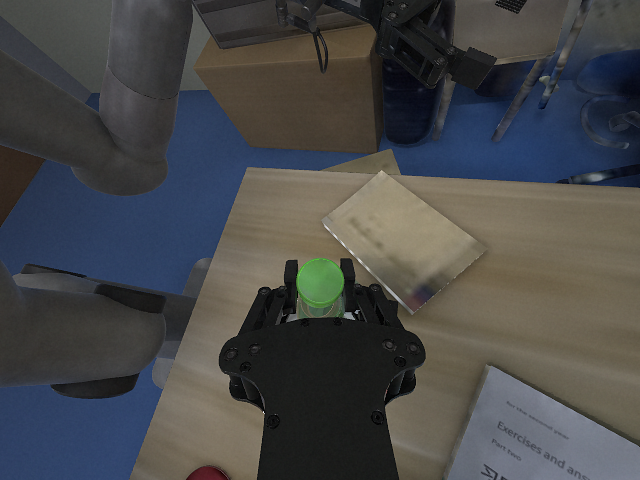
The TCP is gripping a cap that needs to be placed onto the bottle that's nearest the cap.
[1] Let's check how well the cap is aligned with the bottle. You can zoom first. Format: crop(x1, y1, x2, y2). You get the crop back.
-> crop(280, 230, 390, 340)
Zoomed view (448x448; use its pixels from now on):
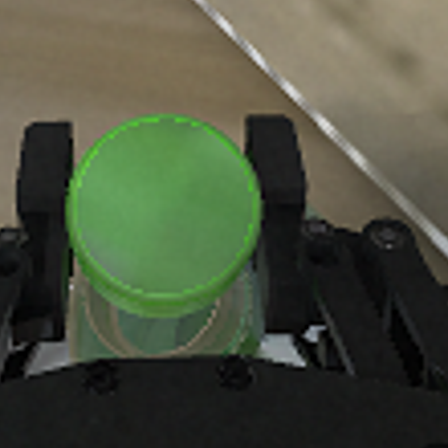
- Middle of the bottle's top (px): [153, 286]
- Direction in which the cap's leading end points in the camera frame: [0.00, 0.35, 0.94]

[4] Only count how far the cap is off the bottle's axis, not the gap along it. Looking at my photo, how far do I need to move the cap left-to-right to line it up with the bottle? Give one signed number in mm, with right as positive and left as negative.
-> -3 mm

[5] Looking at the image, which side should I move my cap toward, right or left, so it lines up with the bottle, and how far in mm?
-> Left, 3 mm

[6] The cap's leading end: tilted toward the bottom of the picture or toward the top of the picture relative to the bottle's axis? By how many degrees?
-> Up, 1°

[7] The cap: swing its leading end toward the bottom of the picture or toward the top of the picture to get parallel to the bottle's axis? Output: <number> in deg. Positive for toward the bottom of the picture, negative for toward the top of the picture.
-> 1

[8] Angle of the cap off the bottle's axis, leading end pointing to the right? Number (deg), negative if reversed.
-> -15

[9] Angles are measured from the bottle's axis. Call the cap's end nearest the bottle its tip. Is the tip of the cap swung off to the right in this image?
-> No.
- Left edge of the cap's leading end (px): [70, 225]

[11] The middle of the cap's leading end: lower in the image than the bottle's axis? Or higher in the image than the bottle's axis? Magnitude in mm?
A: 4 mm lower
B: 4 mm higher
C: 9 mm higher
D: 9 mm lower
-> C
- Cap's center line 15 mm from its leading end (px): [161, 206]
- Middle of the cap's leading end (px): [161, 224]
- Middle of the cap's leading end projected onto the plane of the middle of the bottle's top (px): [168, 230]
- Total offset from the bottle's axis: 10 mm
